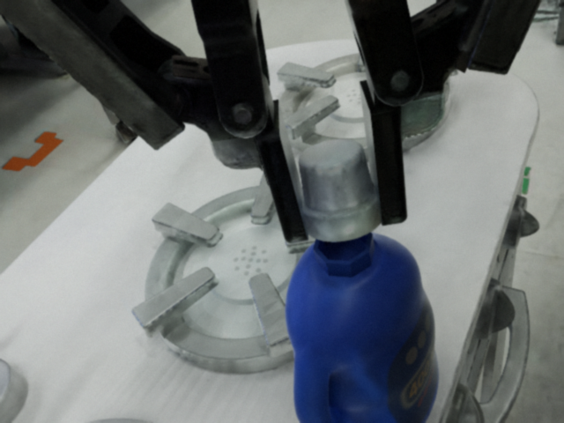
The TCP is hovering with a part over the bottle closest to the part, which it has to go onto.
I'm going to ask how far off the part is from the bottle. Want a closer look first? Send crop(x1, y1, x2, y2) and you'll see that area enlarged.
crop(270, 120, 460, 310)
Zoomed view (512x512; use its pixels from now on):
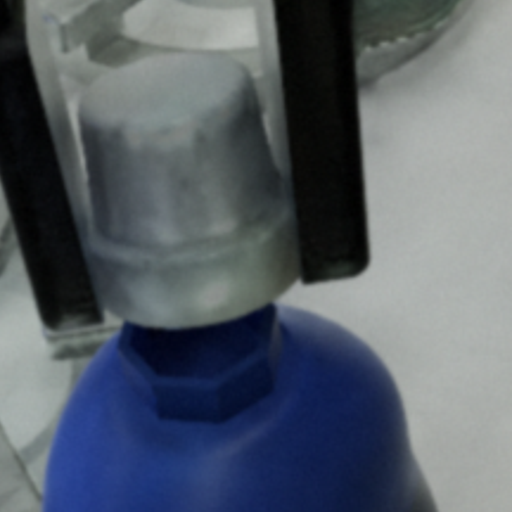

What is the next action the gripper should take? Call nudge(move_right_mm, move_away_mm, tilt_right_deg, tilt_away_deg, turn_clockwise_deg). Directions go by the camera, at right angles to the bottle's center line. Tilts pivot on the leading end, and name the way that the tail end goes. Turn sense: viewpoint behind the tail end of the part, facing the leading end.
nudge(-1.7, 1.1, 0, -14, 0)

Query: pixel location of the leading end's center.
(199, 270)

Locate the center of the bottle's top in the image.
(196, 326)

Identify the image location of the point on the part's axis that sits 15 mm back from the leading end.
(176, 156)

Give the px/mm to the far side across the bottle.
6.2

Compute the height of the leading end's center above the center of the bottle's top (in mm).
10.2 mm

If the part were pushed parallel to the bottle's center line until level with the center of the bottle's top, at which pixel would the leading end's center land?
(211, 329)

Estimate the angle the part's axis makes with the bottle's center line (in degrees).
14 deg
